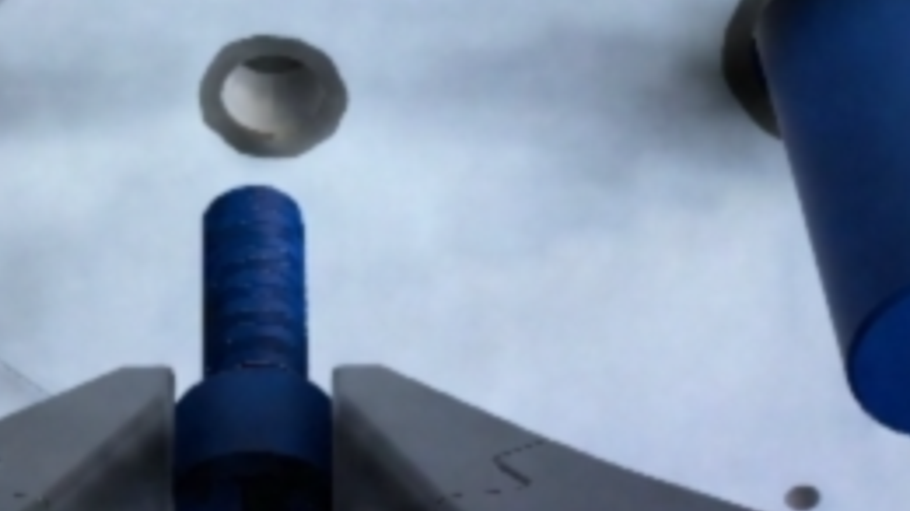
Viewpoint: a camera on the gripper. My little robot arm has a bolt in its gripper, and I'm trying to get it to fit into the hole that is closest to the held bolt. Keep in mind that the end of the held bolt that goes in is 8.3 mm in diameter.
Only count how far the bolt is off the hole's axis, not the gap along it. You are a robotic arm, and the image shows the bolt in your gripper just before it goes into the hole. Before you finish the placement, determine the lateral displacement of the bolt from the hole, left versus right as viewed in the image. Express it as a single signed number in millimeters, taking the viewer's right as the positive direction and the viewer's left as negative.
-1.6 mm
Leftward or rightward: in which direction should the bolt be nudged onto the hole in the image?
Rightward
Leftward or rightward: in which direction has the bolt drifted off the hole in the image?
Leftward
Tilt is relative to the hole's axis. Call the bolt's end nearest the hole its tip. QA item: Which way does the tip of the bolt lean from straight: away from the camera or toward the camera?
The tip leans 8.8° toward the camera.
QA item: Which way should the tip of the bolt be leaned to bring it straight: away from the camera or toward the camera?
The tip should be leaned 8.8° away from the camera.
